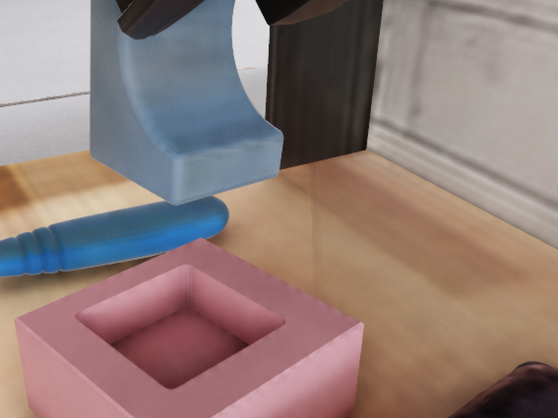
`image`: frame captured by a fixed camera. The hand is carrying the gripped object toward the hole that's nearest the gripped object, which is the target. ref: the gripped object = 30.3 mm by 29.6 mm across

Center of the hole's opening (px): [179, 318]
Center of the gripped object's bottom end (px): [183, 168]
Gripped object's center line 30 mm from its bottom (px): [193, 26]
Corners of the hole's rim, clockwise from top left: [71, 315], [186, 262], [289, 322], [170, 391]
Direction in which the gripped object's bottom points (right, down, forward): [-0.08, 0.88, 0.46]
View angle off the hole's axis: 55°
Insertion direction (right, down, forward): [0.01, 0.87, 0.49]
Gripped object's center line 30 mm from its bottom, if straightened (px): [180, 26]
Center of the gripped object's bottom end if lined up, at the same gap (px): [175, 199]
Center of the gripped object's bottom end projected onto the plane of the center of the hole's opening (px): [186, 280]
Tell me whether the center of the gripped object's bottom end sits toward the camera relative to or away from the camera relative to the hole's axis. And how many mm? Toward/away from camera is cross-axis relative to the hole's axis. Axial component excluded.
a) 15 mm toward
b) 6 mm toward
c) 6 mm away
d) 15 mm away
d
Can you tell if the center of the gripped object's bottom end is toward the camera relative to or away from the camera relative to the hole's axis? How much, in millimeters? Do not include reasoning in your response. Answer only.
Away, 15 mm
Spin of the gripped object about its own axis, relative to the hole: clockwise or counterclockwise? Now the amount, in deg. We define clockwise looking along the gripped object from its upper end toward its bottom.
Clockwise, 1°
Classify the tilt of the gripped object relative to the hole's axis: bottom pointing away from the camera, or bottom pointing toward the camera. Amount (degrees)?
Toward, 1°
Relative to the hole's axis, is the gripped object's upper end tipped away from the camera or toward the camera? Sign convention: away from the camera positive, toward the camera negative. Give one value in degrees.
1
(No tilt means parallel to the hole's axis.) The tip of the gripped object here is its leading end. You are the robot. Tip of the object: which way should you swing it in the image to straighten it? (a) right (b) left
a
